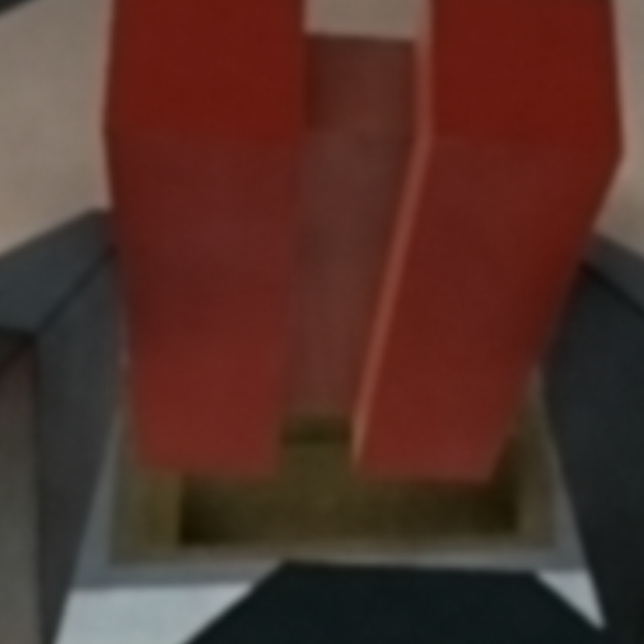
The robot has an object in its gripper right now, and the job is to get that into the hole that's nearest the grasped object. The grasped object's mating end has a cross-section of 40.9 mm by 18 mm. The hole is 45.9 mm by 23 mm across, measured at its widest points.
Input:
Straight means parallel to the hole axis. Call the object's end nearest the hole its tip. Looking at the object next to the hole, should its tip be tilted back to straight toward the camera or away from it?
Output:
Its tip should be tilted back toward the camera.
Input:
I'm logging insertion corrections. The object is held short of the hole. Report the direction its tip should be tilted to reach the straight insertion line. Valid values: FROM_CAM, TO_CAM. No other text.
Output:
TO_CAM
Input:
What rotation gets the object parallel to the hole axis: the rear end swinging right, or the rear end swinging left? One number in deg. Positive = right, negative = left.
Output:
-11
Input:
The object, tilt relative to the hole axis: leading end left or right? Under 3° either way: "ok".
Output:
left
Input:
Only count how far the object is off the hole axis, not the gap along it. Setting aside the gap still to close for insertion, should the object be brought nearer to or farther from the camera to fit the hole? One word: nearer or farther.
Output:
farther
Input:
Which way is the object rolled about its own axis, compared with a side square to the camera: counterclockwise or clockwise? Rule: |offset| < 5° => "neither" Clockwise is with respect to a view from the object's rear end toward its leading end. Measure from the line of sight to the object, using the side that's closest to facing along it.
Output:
counterclockwise
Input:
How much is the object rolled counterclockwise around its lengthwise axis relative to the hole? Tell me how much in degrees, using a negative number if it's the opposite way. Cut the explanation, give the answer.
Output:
0
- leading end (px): (314, 408)
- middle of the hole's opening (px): (331, 456)
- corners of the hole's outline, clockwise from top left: (155, 384), (512, 368), (518, 533), (144, 548)
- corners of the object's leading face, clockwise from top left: (146, 332), (482, 349), (486, 485), (137, 471)
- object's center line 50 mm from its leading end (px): (352, 161)
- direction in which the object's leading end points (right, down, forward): [-0.11, 0.46, 0.88]
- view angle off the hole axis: 27°
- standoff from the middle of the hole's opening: 17.2 mm
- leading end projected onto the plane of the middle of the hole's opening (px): (332, 473)
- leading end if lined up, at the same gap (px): (314, 391)
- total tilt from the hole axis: 11°
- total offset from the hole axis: 2.3 mm
